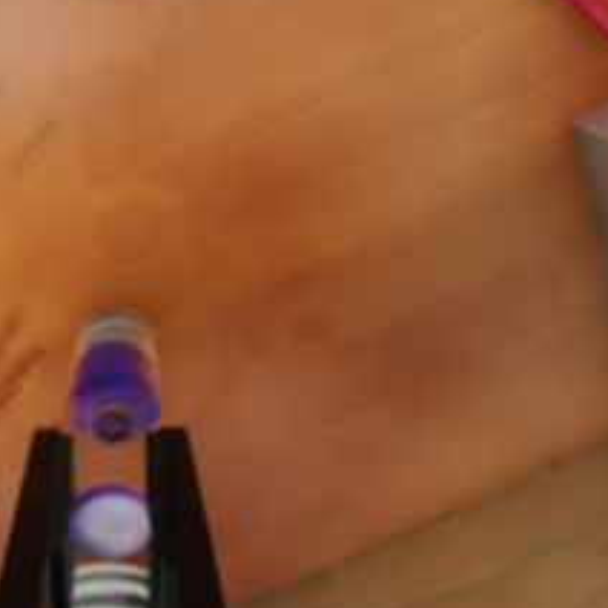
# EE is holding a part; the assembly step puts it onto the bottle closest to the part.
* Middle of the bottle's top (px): (113, 426)
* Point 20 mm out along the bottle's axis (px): (111, 471)
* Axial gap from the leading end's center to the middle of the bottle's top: 41.2 mm
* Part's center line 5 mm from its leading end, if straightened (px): (110, 528)
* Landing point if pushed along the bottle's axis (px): (113, 411)
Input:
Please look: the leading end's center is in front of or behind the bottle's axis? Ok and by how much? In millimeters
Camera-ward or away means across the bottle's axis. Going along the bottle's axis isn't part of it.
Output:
In front, 4.6 mm
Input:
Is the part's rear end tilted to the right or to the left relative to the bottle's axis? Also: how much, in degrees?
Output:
Right, 1 deg
